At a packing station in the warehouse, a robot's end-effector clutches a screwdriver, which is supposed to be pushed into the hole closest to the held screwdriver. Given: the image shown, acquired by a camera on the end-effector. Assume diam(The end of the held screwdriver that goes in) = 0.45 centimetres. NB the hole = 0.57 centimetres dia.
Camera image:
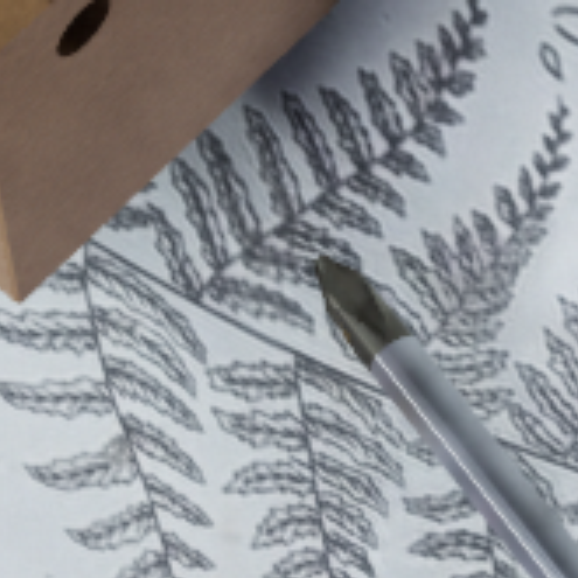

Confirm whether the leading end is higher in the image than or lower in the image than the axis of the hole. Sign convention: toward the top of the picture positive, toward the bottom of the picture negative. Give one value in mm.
-0.5

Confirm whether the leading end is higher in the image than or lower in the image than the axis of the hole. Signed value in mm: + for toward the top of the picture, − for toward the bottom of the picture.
-0.5

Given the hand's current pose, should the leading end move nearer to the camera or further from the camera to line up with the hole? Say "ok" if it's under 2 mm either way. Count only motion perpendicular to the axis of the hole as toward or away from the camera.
ok

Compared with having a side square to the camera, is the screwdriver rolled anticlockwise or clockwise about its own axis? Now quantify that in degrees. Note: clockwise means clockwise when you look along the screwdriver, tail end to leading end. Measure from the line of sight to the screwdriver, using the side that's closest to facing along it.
Can't tell exactly from this view: somewhere between 23° clockwise and 6° anticlockwise. I'd look again from closer, or from another side.

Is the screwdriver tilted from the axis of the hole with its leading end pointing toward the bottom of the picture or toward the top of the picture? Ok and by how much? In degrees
8° up

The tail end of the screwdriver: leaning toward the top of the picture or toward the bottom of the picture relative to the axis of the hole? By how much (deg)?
8° down

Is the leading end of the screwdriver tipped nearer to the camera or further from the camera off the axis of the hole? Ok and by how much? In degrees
17° further
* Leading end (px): (318, 260)
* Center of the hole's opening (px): (83, 27)
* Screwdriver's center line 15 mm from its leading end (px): (433, 407)

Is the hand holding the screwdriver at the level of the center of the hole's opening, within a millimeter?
No
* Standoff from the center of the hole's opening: 23.1 mm
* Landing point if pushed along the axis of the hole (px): (81, 33)
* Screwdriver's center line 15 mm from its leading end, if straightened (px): (463, 399)
